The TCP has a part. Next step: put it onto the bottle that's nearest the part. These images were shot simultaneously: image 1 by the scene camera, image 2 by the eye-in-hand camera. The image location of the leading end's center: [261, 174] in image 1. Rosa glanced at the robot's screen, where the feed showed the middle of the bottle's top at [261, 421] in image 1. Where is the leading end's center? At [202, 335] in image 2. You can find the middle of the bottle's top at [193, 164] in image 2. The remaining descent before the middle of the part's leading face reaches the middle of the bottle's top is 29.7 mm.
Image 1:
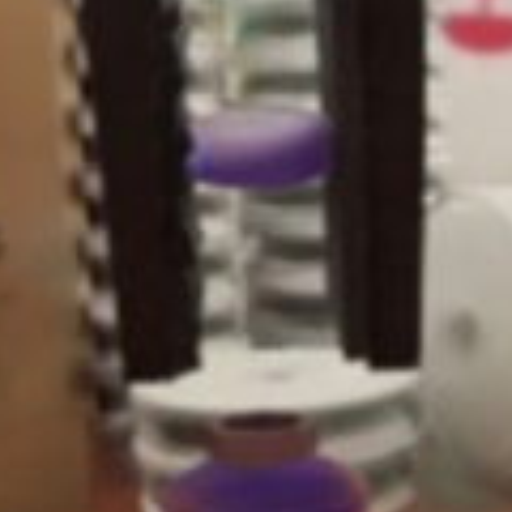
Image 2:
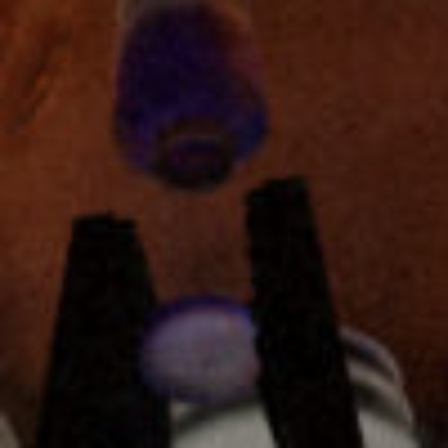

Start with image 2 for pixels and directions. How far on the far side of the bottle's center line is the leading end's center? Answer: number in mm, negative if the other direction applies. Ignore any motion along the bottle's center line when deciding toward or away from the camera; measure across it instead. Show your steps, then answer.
Image 2: leading end at [202, 335], bottle at [193, 164]
Image 1: leading end at [261, 174], bottle at [261, 421]
Let g be the gap along the axis, d the offset away from image 2's camera, and s the offset to the right in image 2
s ≈ -0.6 mm
In image 2 it looks 24.5 mm out along the axis: 0.66 g + 0.75 d = 24.5
In image 1 it looks 30.3 mm out along the axis: 0.97 g + 0.24 d + 0.04 s = 30.3
Solving: g = 29.6 mm, d = 6.6 mm
So: 6.6
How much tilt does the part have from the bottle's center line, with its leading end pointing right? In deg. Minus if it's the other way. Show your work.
Leading end at [202, 335]
10 mm back along its center line: [203, 378]
If it were straight, that would be at [206, 389]
The difference has a component of 2.8 px left
At about 7.36 px/mm, that's 2.8 / 7.36 = 0.4 mm
Its rear end leans asin(0.4 / 10) = 2° that way, so its leading end points right
So: 2
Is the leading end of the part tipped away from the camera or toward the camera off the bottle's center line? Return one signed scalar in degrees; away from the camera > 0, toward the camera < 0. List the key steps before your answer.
If it were straight, the part would be seen about 49° from end-on
It's seen about 37° from end-on
Its rear end leans 49 - 37 = 12° toward the camera, so its leading end points away from the camera
So: 12
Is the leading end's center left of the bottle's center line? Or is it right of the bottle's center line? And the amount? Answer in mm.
left, 0.6 mm
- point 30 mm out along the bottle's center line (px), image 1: [248, 174]
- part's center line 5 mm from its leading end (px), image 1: [259, 135]
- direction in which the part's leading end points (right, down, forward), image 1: [0.08, 0.95, 0.30]
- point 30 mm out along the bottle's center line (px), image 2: [204, 306]
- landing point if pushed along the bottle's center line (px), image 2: [192, 195]
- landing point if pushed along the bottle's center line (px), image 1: [273, 408]
